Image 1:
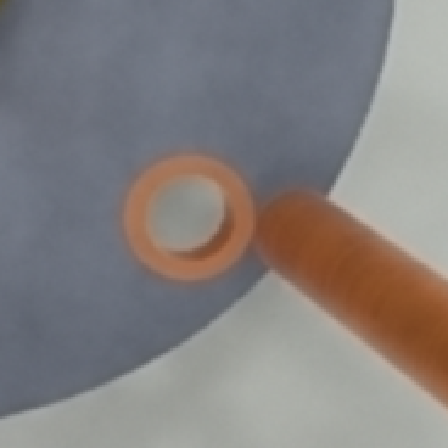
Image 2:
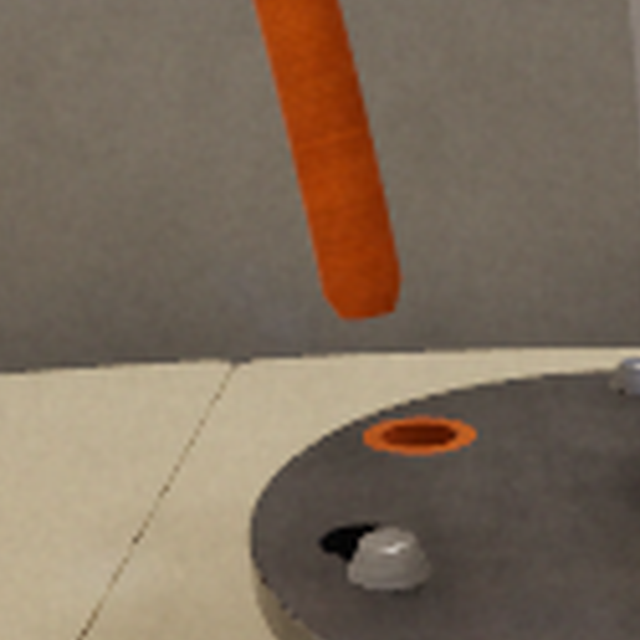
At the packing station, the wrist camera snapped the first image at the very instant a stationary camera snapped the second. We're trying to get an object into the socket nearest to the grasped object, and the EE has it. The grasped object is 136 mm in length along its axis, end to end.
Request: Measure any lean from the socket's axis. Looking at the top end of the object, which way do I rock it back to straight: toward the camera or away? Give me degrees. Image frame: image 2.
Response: Toward the camera, 2°
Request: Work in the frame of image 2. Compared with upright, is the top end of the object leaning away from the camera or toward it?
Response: away
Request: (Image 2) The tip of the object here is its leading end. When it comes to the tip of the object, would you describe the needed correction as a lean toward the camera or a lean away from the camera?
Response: Away
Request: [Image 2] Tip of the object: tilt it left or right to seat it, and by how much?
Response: Left by 6°
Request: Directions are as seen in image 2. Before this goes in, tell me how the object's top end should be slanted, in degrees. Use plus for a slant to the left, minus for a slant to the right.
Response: -6°
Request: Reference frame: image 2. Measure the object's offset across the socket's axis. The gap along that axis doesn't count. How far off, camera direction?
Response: 5 mm too close to the camera.
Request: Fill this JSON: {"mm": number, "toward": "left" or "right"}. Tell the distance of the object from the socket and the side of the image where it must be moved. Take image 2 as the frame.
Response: {"mm": 7, "toward": "right"}
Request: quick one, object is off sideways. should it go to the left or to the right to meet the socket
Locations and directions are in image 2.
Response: to the right
